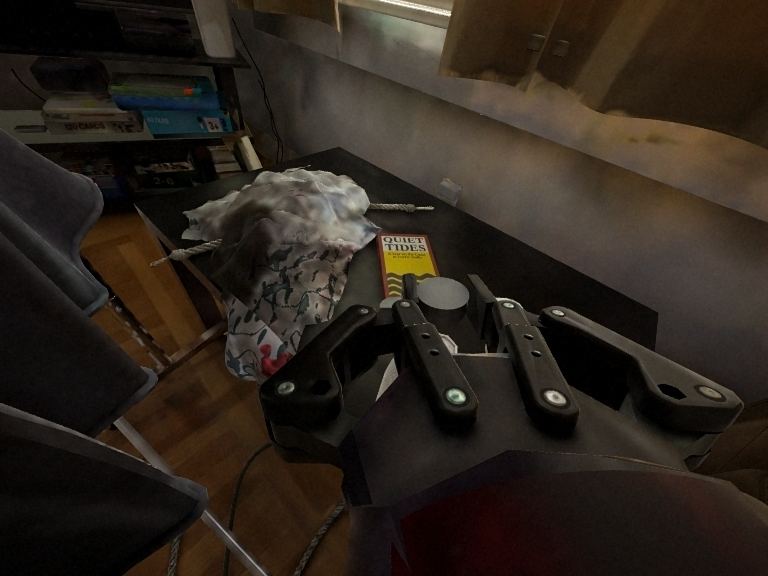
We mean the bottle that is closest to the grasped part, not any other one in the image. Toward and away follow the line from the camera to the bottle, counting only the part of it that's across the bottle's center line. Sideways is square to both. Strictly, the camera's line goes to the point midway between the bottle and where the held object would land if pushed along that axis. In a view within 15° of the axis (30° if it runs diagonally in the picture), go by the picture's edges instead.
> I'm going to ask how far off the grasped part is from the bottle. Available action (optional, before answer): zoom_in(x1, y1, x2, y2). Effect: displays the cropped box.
zoom_in(350, 270, 460, 380)
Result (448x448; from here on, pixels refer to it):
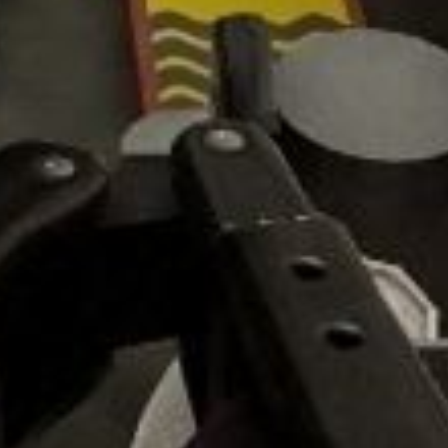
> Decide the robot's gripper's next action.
Tilt the grasped part's tail end 12.1° right and 4.7° to the near side, pivoting on its leading end. Move the grasped part 11 mm right and 2 mm to the near side. Then push it straight on.
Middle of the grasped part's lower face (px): [366, 154]
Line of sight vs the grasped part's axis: 49.4°
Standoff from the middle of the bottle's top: 33 mm
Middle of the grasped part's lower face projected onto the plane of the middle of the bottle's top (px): [310, 274]
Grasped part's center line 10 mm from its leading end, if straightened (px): [387, 110]
